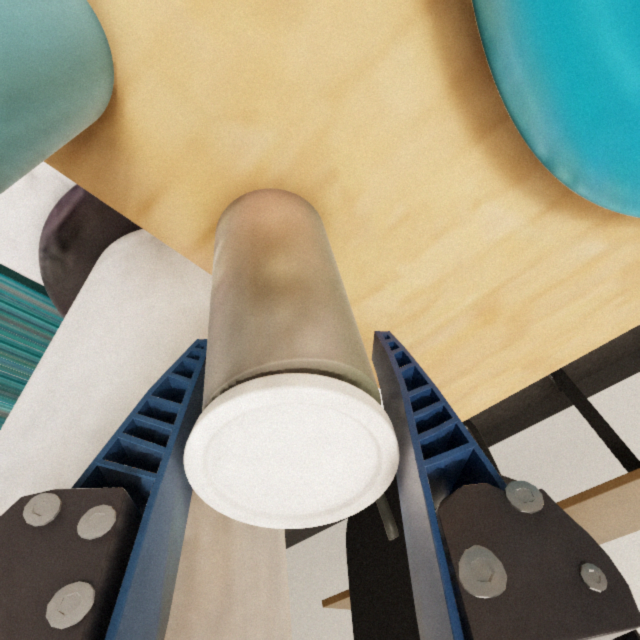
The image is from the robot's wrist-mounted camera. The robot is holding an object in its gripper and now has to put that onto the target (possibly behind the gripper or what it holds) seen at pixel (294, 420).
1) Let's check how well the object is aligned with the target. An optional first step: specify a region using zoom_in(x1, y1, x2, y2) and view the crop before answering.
zoom_in(120, 250, 470, 600)
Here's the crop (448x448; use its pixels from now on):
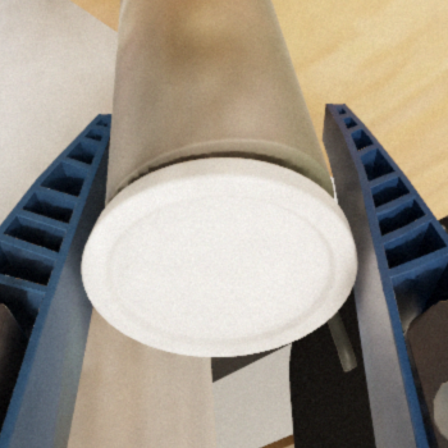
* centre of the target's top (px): (223, 218)
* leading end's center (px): (222, 255)
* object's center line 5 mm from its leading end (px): (222, 282)
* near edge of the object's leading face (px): (212, 154)
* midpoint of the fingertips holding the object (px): (223, 121)
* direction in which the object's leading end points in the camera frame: [-0.04, -0.52, 0.85]
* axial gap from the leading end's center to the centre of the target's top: 6 mm
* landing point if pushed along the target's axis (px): (219, 225)
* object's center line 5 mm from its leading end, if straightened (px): (226, 284)
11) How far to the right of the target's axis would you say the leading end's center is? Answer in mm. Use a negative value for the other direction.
-1
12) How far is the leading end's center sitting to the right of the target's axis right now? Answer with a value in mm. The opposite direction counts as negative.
-1
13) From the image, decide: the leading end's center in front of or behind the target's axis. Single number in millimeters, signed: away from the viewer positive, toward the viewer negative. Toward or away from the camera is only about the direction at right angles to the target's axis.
2
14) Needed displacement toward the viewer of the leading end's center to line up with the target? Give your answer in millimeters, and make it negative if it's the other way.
2
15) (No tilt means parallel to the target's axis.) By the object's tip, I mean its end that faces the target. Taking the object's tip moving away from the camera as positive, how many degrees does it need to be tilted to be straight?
-10.3°
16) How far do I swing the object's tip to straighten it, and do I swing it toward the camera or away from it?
10.3°, toward the camera
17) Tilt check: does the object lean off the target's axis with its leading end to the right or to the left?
right
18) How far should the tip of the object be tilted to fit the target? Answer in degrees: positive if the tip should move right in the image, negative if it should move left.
-6.5°
